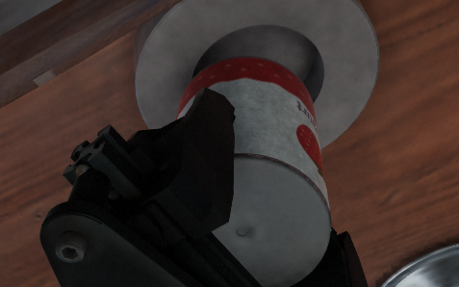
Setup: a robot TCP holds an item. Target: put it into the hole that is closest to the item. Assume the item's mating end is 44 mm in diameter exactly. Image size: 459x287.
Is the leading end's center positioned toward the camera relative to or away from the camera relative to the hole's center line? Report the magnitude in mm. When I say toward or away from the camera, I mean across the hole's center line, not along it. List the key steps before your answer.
Leading end at (245, 116), hole at (257, 82)
Gap along the axis ≈ 15.0 mm
Pushed straight in, it lands at (238, 88)
Its miss has a component of 1.1 px away from the camera
Scale that way ≈ 2.35 px/mm
Offset = 1.1 / 2.35 = 0.5 mm
Answer: Away, 0.5 mm

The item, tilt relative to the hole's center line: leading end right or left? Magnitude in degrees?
Right, 7°

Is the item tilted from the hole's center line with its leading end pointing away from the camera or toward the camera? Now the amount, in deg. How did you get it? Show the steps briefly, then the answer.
Leading end at (245, 116)
50 mm back along its center line: (242, 208)
If it were straight, that would be at (274, 230)
The difference has a component of 25.3 px toward the camera
At about 2.55 px/mm, that's 25.3 / 2.55 = 9.9 mm
Its rear end leans asin(9.9 / 50) = 11° that way, so its leading end points away from the camera
Answer: Away, 11°

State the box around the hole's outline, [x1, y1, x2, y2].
[191, 24, 324, 134]
